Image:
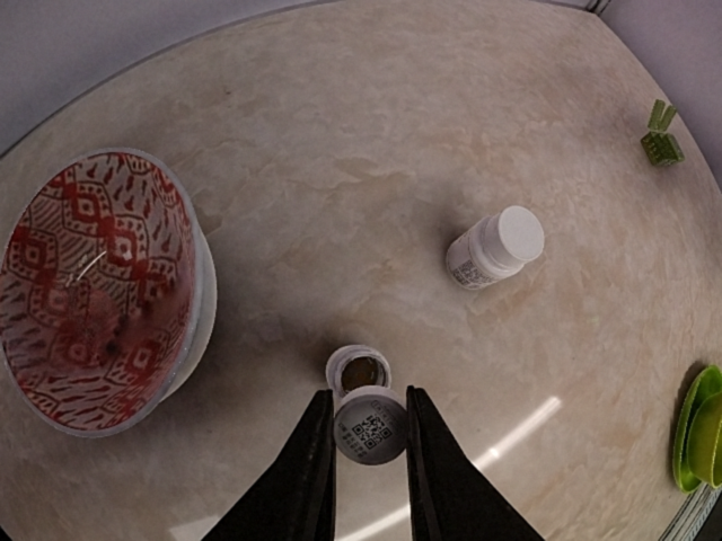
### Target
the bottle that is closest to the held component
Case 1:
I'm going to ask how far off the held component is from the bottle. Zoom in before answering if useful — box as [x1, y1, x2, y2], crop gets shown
[270, 290, 460, 480]
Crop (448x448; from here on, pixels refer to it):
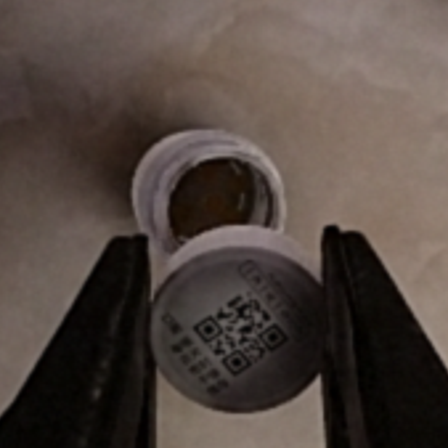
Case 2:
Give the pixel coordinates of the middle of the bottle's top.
x=224, y=212
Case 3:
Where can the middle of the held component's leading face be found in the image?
x=241, y=308
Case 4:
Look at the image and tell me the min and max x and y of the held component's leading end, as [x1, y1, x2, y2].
[154, 224, 330, 386]
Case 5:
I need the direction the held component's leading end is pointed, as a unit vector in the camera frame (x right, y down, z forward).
[0.05, 0.15, 0.99]
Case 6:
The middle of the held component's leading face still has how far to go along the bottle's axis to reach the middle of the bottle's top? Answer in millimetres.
Hard to tell from nearly end-on: about 14 to 28 mm. A look from the side would help.
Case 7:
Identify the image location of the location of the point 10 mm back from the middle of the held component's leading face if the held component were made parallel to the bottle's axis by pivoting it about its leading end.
x=254, y=324
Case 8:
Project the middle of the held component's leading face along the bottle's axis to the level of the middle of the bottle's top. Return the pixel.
x=222, y=284
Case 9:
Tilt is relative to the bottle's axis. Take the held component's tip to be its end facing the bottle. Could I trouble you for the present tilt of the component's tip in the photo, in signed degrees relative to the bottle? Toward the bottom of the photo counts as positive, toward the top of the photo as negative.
-5.1°
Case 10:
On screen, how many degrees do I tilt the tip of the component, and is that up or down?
5.1°, down
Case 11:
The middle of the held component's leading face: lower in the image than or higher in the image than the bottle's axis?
lower
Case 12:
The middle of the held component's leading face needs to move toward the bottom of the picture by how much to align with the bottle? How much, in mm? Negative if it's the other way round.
-13
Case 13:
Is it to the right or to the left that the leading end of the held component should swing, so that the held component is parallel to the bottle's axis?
left
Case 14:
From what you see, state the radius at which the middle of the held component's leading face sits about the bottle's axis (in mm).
13
